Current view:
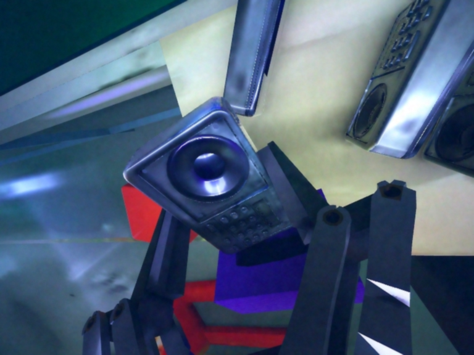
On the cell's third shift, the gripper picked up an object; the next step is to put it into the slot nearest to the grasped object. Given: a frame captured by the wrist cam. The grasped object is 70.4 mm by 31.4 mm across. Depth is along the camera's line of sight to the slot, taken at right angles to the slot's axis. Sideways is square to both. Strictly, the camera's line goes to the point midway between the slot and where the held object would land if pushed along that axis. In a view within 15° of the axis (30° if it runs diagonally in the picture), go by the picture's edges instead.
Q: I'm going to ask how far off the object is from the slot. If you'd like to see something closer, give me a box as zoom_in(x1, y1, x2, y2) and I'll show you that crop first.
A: zoom_in(140, 70, 370, 300)
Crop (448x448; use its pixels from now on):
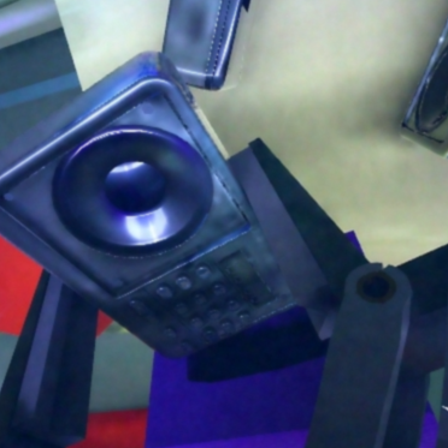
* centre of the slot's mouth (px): (253, 336)
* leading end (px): (230, 309)
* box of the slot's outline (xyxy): [185, 283, 344, 388]
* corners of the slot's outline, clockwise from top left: (188, 322), (322, 283), (344, 356), (185, 388)
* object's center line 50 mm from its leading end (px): (172, 245)
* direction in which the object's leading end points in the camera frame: [0.51, 0.65, 0.56]
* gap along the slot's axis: 15 mm
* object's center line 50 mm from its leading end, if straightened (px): (170, 247)
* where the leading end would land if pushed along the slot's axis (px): (244, 323)
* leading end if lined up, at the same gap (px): (239, 321)

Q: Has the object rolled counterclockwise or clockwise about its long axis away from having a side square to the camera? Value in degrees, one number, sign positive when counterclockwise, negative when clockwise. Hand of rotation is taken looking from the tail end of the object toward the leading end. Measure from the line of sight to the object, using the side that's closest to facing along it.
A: -22

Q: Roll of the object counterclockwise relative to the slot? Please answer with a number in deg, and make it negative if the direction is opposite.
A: 11

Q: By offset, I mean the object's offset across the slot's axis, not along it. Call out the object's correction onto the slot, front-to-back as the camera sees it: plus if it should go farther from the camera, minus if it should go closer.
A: -8 mm

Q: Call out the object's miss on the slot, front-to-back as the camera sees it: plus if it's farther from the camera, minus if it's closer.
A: +8 mm
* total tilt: 1 degree
